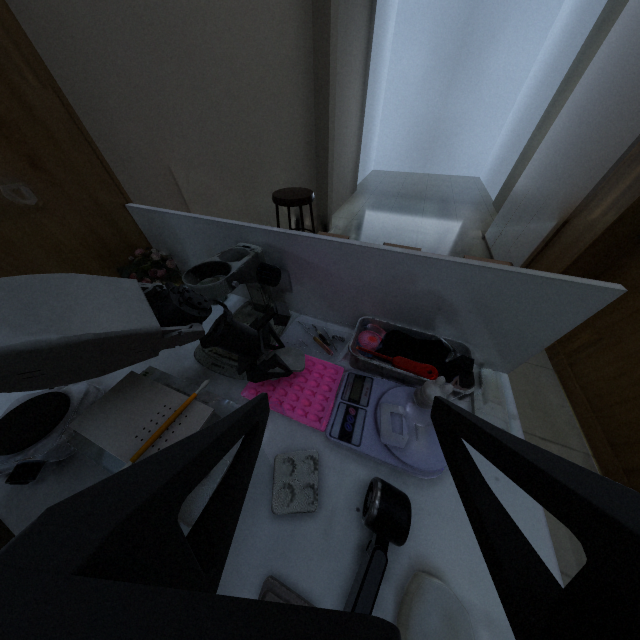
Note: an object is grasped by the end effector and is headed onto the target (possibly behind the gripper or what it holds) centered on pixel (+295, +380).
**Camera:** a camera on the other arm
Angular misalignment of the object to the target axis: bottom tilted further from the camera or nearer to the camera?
nearer
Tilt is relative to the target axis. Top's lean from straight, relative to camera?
9° away from the camera.
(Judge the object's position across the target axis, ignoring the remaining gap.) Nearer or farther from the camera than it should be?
farther
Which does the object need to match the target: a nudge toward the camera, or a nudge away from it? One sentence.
It needs a nudge toward the camera.
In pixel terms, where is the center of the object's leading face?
(284, 363)
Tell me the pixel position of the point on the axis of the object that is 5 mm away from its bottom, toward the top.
(284, 362)
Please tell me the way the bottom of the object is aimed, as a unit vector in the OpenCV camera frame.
[0.07, 0.77, 0.63]
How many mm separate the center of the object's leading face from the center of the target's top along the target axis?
Unclear from this far: probably 4 to 51 mm. A closer look would settle it.
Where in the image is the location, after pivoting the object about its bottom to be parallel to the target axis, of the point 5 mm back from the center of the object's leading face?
(284, 362)
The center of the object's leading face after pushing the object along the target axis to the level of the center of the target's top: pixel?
(286, 369)
